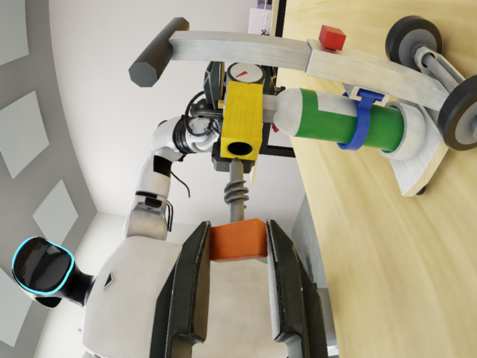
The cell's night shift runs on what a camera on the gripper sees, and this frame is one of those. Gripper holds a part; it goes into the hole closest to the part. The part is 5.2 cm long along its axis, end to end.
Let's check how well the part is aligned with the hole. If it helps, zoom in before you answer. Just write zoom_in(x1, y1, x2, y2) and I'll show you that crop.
zoom_in(190, 120, 290, 220)
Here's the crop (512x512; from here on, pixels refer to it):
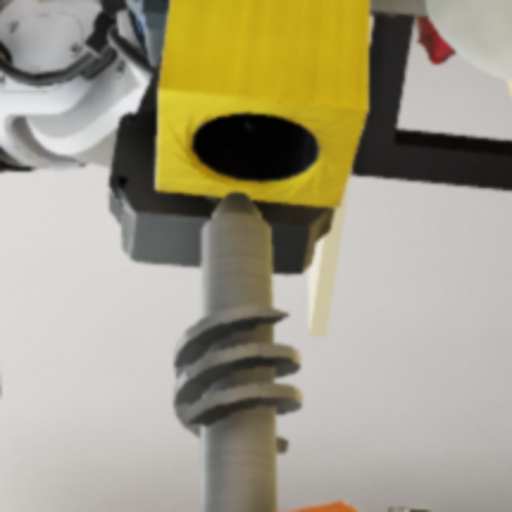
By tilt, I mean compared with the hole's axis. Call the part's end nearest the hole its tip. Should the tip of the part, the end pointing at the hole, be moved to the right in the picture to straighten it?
Yes
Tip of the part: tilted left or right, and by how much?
Left by 4°
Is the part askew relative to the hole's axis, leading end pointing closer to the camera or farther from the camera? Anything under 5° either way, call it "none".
none
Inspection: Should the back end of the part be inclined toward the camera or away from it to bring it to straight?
The back end should be inclined 4° away from the camera.
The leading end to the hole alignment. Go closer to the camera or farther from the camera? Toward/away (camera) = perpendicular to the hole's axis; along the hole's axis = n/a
Closer
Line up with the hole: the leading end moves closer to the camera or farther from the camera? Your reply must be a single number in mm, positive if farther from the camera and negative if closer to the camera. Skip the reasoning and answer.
-3.8
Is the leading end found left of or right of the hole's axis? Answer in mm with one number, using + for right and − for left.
-1.5
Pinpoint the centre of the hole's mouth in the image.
(254, 152)
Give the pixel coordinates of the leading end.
(236, 196)
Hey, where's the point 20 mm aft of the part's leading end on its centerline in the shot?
(237, 373)
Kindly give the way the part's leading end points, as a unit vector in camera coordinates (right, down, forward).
[-0.01, -0.87, 0.49]
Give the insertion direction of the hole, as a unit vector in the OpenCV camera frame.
[0.05, -0.90, 0.43]
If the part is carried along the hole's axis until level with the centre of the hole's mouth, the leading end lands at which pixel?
(238, 171)
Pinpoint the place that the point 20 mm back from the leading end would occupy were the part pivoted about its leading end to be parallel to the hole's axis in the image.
(224, 378)
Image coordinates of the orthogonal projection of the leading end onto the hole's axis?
(252, 178)
